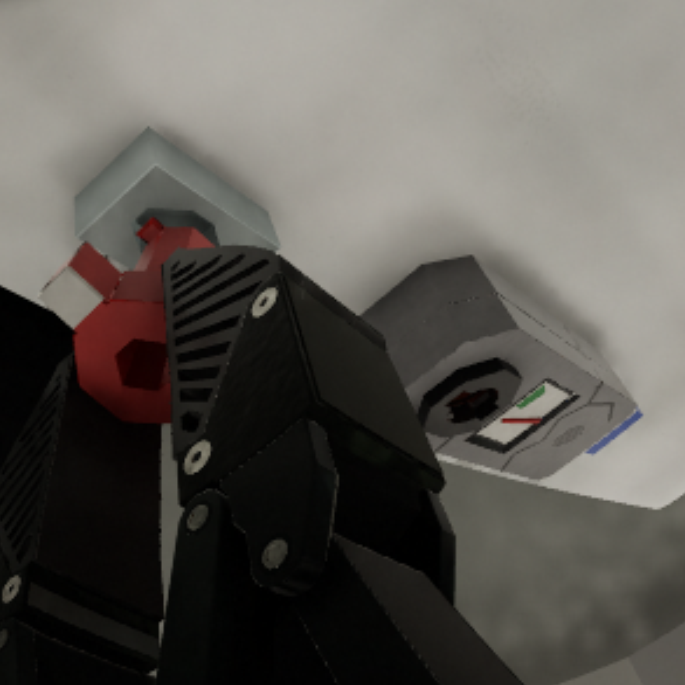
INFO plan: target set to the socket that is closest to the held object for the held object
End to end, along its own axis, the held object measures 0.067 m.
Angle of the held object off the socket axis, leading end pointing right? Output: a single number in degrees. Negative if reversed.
11

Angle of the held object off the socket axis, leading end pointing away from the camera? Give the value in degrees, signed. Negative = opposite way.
25

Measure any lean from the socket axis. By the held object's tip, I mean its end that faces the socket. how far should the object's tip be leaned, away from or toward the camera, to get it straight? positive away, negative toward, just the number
-25°

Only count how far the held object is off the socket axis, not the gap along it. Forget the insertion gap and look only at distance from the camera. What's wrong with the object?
Too close to the camera.

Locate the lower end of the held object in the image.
(182, 255)

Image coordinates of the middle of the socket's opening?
(177, 240)

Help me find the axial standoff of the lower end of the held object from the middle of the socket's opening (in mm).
10.9 mm

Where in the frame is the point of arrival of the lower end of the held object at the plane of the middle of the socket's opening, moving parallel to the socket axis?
(176, 231)

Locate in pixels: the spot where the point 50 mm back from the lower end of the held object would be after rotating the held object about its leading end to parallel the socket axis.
(213, 391)
